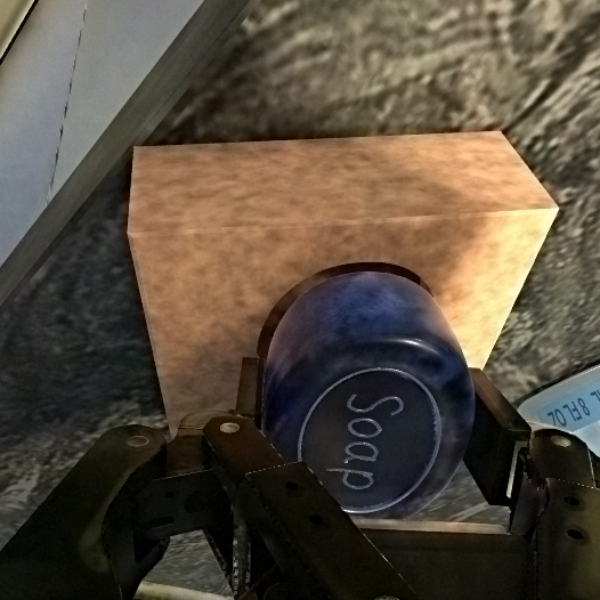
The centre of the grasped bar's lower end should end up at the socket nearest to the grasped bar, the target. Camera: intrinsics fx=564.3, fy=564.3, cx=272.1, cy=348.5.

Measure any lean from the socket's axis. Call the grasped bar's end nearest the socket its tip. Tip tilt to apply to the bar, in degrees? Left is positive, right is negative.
+3.3°

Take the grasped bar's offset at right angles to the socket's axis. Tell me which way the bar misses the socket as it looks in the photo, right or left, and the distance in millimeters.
Right, 1.3 millimeters

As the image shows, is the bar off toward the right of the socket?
Yes

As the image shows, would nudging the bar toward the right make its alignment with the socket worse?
Yes

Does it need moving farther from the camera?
Yes.

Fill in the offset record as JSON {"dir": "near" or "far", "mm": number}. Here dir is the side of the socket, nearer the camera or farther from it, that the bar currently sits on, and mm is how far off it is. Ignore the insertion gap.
{"dir": "near", "mm": 5.3}

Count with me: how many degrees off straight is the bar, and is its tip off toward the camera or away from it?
13.8 degrees, away from the camera.

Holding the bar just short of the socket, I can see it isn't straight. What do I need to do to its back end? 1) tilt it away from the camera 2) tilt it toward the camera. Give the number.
1

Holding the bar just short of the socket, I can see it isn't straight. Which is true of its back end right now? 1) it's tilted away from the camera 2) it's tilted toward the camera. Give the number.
2
